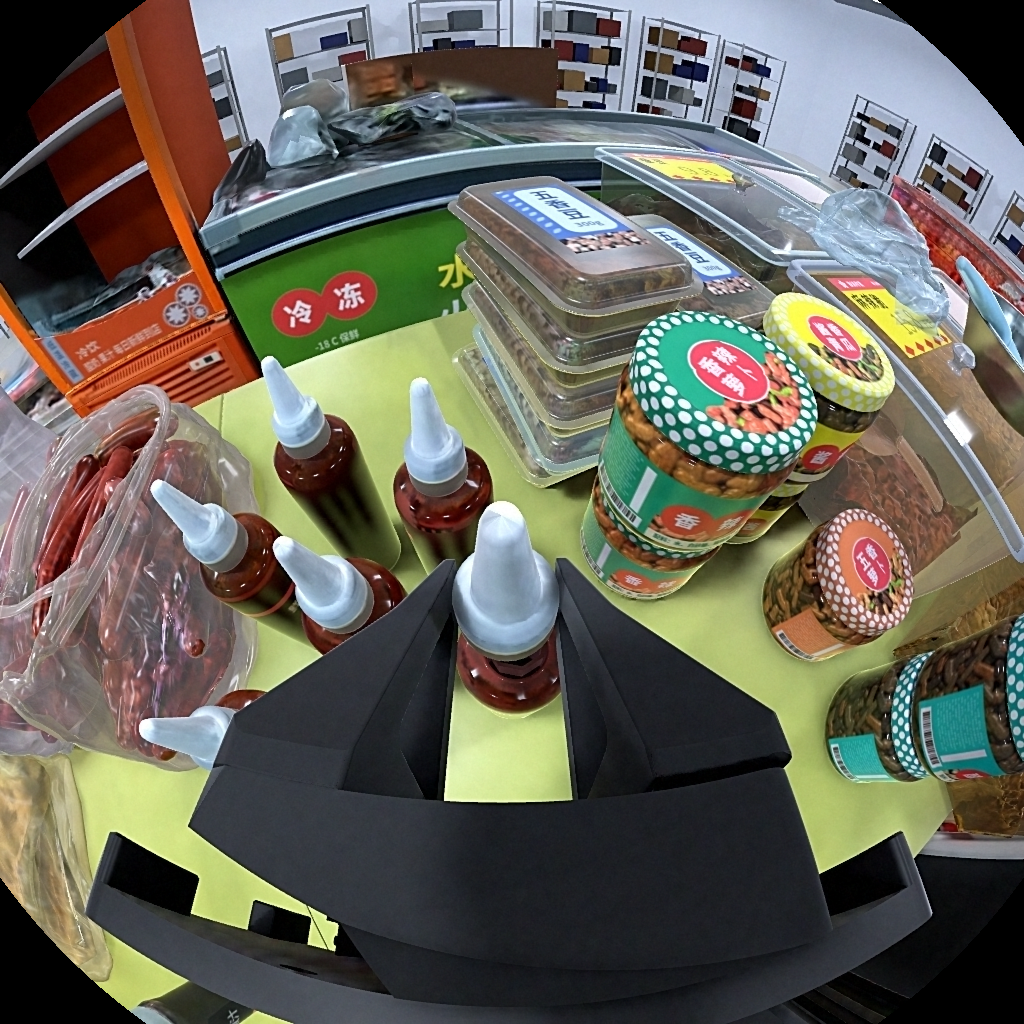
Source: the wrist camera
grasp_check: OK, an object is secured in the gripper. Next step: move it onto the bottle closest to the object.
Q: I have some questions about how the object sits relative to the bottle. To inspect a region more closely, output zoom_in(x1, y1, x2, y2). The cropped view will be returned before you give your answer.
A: zoom_in(380, 460, 610, 690)
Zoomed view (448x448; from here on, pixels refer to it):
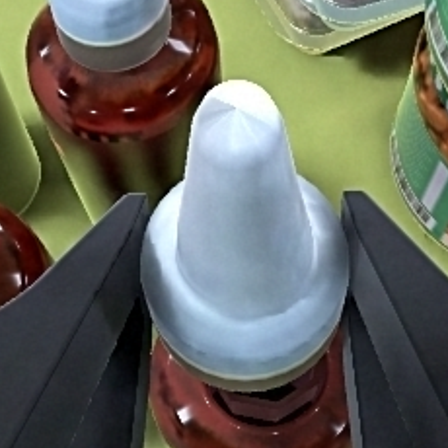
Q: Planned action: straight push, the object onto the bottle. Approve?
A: No. Move the object 3 mm right and 1 mm down in the image. Then guide it straight on.
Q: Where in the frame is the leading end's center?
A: [246, 300]
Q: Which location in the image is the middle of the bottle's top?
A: [266, 348]
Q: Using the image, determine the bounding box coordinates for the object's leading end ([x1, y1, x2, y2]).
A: [153, 213, 340, 392]
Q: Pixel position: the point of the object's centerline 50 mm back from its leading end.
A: [241, 155]
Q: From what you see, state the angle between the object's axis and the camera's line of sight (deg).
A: 16°
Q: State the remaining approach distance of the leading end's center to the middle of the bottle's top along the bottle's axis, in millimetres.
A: Can't tell exactly when looking along the axis: probably 19 to 35 mm. A side view would settle it.
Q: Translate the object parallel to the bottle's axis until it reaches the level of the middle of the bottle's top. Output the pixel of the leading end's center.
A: [248, 341]
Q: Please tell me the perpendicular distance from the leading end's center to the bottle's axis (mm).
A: 4 mm
